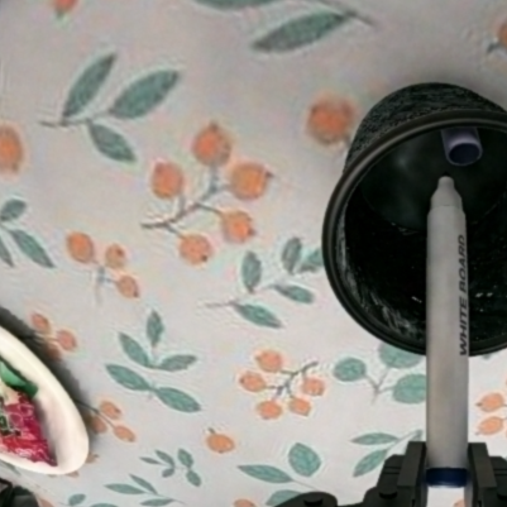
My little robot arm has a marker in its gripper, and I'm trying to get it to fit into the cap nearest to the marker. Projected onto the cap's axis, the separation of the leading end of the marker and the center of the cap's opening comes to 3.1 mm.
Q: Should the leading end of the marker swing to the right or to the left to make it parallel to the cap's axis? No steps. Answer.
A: left

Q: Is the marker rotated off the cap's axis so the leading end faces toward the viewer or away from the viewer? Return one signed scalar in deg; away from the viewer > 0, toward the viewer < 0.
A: 6

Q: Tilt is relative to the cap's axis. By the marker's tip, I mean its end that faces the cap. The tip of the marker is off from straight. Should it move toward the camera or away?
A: toward

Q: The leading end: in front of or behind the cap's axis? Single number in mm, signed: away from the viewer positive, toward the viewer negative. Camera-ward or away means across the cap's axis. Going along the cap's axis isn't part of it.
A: 6.2
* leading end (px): [445, 171]
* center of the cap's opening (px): [464, 154]
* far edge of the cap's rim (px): [466, 163]
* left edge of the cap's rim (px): [448, 156]
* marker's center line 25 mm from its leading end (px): [446, 214]
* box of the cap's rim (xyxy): [448, 143, 479, 163]
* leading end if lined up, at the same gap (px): [465, 159]
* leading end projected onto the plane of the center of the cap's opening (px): [444, 166]
